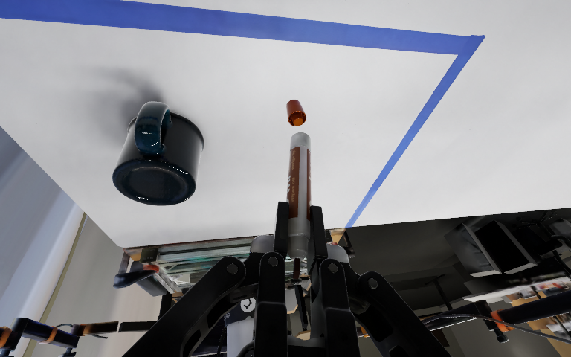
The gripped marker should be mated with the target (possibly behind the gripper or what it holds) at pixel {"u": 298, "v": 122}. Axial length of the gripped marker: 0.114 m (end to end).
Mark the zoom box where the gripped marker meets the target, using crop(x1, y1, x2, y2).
crop(260, 110, 360, 210)
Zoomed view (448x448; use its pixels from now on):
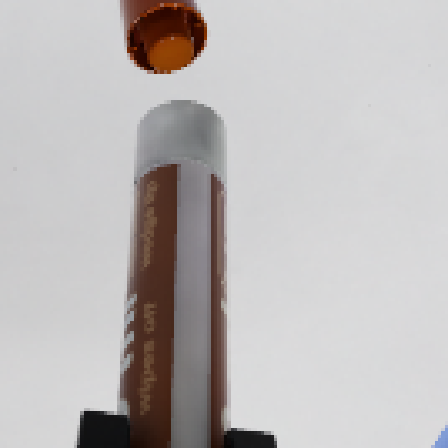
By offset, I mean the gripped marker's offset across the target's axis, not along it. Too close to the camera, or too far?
Too close.
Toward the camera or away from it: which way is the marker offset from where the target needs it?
Toward
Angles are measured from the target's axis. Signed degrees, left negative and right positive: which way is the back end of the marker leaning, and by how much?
-12°
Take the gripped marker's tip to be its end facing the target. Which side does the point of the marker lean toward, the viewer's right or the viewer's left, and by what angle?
The viewer's right, 12°
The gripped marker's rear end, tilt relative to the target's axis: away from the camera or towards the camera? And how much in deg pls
towards, 4°
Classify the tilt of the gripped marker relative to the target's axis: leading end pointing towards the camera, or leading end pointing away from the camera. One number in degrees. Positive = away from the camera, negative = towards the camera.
4
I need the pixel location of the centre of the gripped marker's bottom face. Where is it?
(181, 135)
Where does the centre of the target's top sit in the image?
(171, 54)
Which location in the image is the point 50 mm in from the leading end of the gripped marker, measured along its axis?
(175, 340)
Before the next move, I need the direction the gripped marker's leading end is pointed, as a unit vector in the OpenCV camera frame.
[0.06, -0.77, 0.64]
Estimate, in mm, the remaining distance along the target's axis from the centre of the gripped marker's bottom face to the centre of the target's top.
29 mm
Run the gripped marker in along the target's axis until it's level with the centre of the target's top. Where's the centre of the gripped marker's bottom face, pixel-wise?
(153, 43)
